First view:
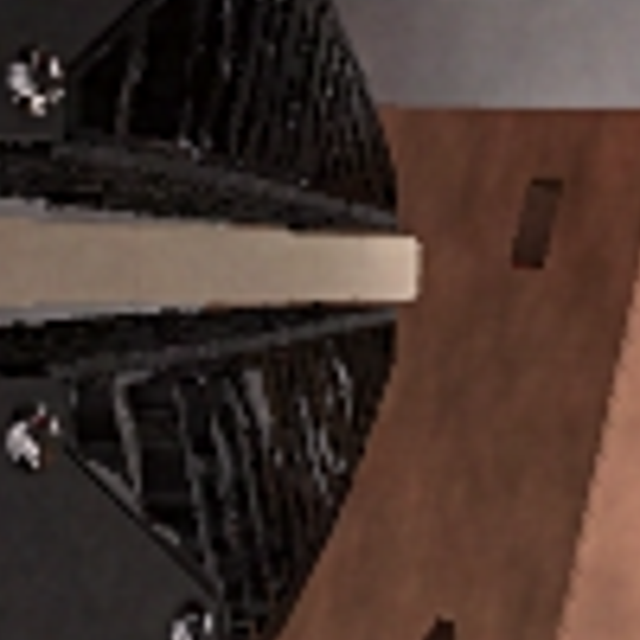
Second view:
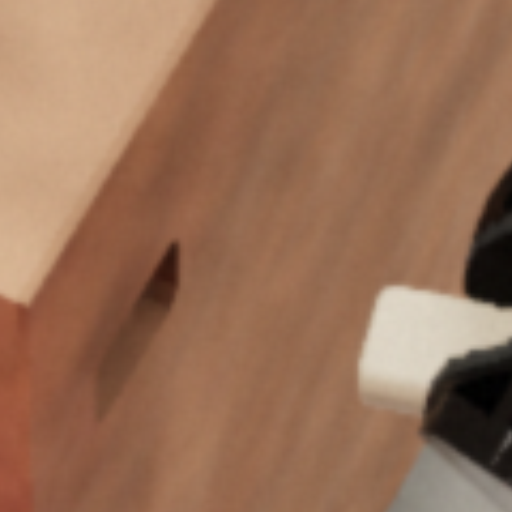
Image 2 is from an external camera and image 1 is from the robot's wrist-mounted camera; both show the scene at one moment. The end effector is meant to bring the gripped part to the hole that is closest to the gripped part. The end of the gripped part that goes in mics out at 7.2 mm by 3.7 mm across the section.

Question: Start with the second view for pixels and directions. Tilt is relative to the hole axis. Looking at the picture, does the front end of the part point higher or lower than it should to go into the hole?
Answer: lower
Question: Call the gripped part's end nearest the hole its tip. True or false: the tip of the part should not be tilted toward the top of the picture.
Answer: False
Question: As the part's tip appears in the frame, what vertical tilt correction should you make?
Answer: Tip tilted up
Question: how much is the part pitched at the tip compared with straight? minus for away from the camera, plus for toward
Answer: +5°
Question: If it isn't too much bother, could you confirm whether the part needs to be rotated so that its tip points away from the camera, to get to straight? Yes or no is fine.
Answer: Yes
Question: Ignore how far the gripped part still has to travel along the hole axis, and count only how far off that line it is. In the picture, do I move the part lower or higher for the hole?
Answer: Move it lower in the picture.
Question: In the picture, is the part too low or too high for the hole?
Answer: It's too high in the picture.
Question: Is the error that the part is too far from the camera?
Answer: Yes
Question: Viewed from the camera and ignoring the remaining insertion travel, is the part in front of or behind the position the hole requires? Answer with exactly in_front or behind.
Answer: behind
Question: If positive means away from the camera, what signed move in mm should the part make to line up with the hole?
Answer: -7 mm
